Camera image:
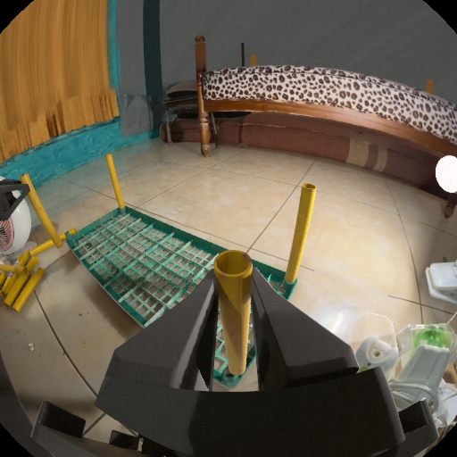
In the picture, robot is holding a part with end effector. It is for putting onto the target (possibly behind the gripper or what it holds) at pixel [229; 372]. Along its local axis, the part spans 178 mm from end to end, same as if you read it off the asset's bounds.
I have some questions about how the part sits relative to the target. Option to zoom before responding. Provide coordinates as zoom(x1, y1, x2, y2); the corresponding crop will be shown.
zoom(190, 310, 290, 410)
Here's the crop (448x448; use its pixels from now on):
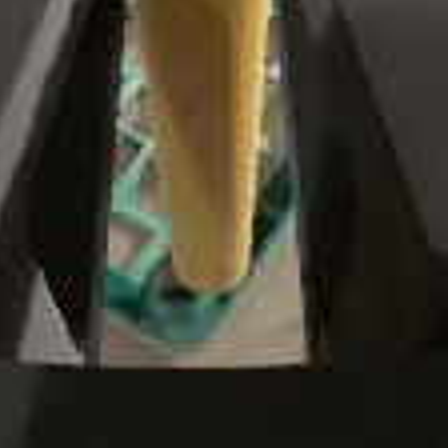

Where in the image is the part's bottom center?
[210, 261]

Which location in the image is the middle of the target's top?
[176, 280]

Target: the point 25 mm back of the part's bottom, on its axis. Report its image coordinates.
[209, 233]

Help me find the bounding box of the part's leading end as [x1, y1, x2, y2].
[173, 229, 248, 295]

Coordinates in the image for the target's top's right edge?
[205, 279]

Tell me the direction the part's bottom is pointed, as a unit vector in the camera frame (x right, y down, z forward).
[0.04, 0.82, 0.57]

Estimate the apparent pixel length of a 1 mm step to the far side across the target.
3.4

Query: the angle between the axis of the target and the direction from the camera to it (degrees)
15

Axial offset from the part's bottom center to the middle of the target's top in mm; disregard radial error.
Hard to tell from this far: probably 0 to 9 mm. A closer look would help.

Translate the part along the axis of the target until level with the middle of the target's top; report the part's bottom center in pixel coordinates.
[210, 266]

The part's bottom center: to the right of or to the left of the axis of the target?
Right

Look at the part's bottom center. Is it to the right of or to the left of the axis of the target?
Right

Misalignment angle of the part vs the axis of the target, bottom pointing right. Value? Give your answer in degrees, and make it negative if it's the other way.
+1

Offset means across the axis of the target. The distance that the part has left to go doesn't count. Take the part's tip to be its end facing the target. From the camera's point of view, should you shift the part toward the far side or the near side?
The near side
